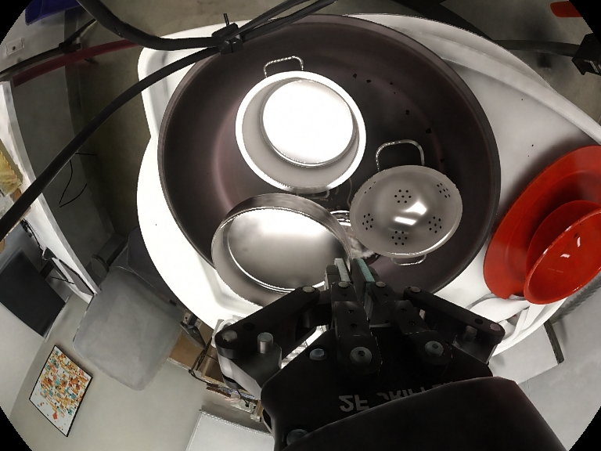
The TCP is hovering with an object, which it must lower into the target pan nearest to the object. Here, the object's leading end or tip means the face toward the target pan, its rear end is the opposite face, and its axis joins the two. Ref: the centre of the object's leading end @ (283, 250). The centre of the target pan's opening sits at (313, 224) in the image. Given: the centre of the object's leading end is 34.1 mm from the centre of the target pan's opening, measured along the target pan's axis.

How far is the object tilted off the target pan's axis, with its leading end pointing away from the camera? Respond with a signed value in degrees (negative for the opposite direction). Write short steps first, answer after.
If it were straight, the object would be seen about 50° from end-on
It's seen about 42° from end-on
Its rear end leans 50 - 42 = 8° closer to the camera, so its leading end points farther from the camera
Answer: 8
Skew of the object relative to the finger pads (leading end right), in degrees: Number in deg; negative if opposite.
4
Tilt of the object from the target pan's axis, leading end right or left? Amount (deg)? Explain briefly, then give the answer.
Leading end at (283, 250)
30 mm back along its center line: (276, 280)
If it were straight, that would be at (271, 282)
The difference has a component of 3.6 px right
At about 1.53 px/mm, that's 3.6 / 1.53 = 2.4 mm
Its rear end leans asin(2.4 / 30) = 5° that way, so its leading end points left
Answer: Left, 5°
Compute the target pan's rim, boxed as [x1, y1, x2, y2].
[162, 22, 494, 314]
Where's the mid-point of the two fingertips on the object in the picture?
(346, 271)
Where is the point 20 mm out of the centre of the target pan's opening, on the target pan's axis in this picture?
(308, 241)
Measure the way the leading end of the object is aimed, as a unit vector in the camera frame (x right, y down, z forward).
[0.11, -0.56, 0.82]
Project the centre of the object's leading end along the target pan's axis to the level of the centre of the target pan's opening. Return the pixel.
(294, 220)
